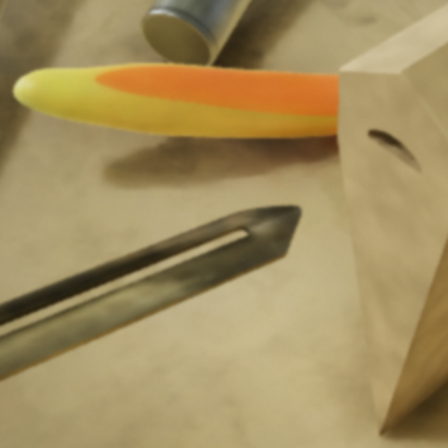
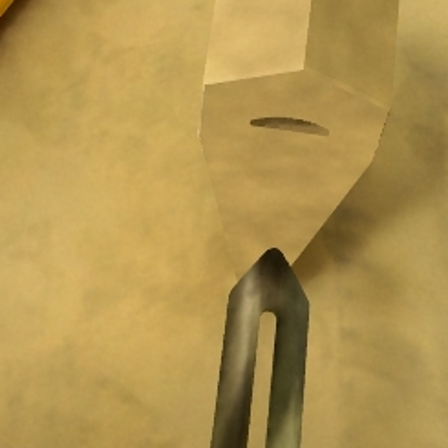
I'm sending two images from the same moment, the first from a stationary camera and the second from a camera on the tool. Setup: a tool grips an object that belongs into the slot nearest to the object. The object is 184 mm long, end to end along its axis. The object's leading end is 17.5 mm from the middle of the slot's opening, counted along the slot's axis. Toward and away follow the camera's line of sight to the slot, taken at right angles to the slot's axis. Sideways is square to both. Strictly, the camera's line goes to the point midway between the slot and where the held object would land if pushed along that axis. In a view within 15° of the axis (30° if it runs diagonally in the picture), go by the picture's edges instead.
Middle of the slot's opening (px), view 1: [394, 146]
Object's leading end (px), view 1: [300, 209]
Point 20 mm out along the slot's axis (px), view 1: [286, 218]
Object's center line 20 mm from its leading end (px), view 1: [179, 263]
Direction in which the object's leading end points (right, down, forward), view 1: [0.69, -0.25, 0.67]
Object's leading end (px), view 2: [274, 249]
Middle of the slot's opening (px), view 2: [291, 124]
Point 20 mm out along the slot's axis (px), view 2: [274, 267]
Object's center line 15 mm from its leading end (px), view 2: [262, 353]
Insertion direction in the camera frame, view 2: [0.10, -0.88, 0.47]
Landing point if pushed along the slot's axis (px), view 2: [289, 125]
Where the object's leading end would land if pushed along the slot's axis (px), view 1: [393, 147]

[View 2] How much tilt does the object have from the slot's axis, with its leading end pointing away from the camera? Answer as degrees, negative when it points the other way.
13

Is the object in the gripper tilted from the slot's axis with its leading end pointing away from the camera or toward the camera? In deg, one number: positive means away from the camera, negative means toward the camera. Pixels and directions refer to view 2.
13

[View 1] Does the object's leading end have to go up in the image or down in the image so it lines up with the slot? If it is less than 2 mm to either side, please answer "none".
none
